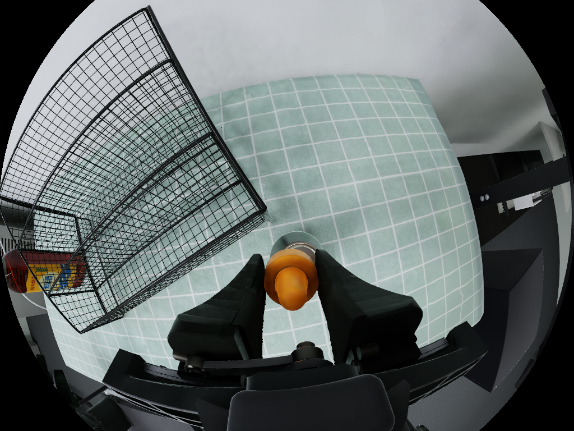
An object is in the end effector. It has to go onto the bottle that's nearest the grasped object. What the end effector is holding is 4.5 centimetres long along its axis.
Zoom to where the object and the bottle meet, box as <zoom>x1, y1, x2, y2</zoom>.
<zoom>250, 220, 350, 320</zoom>
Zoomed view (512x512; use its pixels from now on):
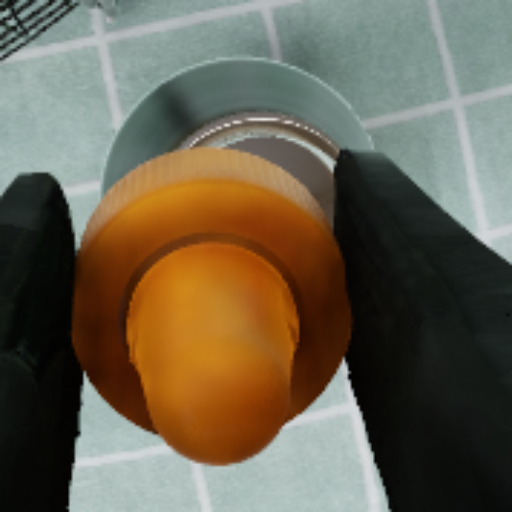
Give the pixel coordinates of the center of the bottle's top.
(260, 222)
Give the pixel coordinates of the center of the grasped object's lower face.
(207, 274)
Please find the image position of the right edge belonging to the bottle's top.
(350, 220)
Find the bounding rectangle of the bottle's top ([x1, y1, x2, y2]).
[170, 133, 350, 310]
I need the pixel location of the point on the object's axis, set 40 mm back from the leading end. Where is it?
(218, 401)
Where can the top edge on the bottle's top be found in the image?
(260, 132)
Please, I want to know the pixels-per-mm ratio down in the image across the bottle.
6.9
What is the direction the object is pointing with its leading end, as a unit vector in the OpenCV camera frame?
[-0.01, 0.02, 1.00]
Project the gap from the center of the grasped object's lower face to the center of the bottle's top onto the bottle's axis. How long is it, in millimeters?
Hard to tell from nearly end-on: probably 14 to 29 mm. A side view would help.
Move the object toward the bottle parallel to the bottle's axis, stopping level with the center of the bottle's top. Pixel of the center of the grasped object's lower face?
(204, 251)
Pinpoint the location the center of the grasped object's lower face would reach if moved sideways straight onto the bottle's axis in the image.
(274, 239)
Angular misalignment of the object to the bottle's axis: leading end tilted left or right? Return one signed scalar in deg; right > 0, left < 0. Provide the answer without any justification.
0
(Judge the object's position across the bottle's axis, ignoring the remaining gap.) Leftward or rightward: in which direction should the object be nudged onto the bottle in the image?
Rightward
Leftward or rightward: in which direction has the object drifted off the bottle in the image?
Leftward
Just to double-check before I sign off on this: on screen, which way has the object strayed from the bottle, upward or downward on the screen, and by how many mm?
Downward, 4.2 mm
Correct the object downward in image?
No
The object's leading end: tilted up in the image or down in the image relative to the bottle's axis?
up
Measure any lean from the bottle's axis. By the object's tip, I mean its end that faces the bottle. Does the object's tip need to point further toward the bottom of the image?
Yes
